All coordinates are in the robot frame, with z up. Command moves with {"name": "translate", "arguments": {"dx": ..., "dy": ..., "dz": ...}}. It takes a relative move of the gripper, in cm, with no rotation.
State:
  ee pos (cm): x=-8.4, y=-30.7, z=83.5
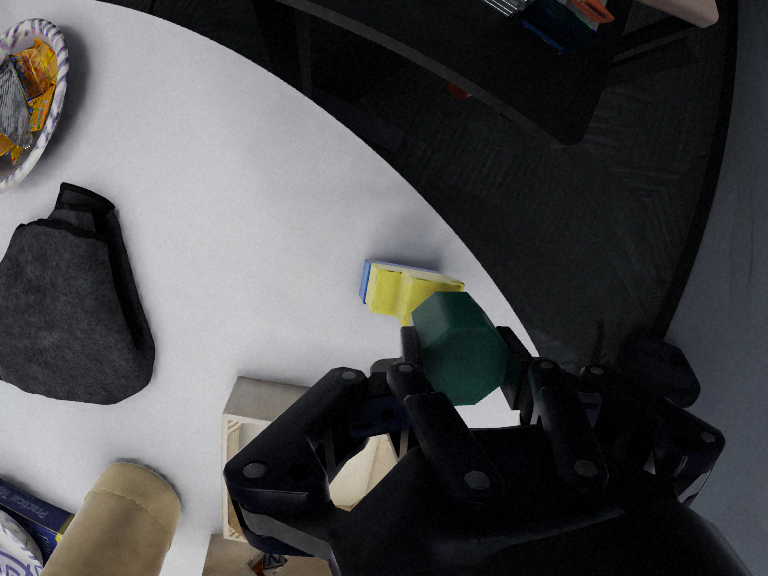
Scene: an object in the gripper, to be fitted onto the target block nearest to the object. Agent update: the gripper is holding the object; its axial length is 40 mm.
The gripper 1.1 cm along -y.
{"name": "translate", "arguments": {"dx": 0.0, "dy": -1.1, "dz": 0.0}}
